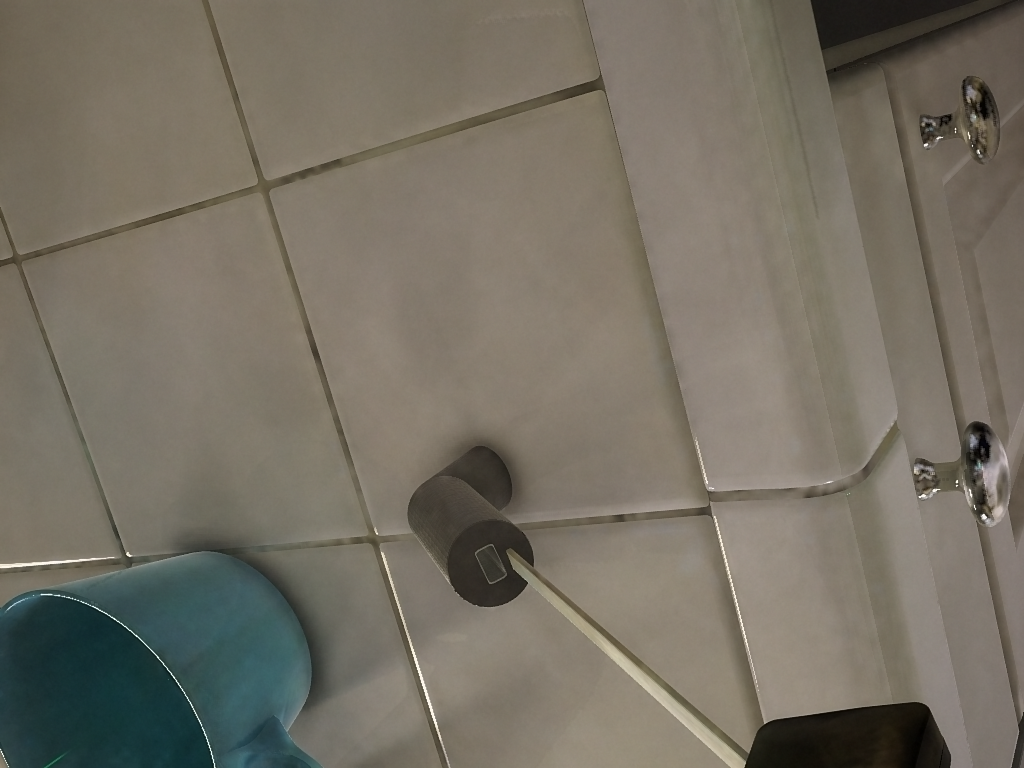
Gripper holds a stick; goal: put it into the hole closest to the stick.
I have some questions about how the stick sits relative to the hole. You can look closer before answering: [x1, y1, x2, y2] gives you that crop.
[450, 480, 570, 600]
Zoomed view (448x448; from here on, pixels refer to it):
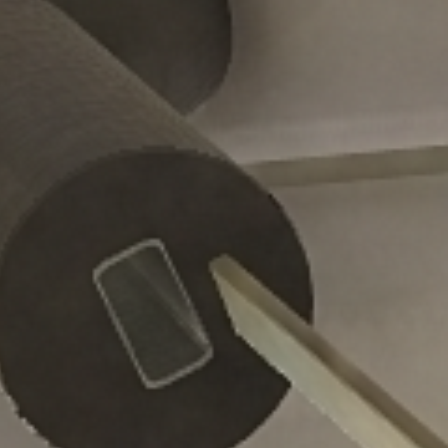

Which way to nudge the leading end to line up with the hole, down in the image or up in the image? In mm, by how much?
Down, 2.7 mm

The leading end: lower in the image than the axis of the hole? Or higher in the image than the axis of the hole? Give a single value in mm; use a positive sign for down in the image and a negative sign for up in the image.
-2.7

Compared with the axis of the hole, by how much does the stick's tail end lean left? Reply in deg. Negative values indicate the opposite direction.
-4

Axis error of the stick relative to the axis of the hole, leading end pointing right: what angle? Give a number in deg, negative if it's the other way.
-4

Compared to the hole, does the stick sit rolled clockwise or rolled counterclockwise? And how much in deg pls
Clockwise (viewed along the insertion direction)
Clockwise, 3 degrees

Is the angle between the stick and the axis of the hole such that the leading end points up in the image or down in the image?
Up
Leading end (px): [232, 294]
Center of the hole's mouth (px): [153, 313]
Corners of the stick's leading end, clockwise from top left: [207, 261], [227, 252], [257, 326], [237, 335]
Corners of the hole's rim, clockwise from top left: [94, 273], [156, 240], [211, 353], [149, 386]
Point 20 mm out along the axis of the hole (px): [229, 396]
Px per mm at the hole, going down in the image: 16.5
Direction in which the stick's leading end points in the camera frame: [-0.29, -0.12, 0.95]
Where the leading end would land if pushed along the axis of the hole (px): [205, 266]
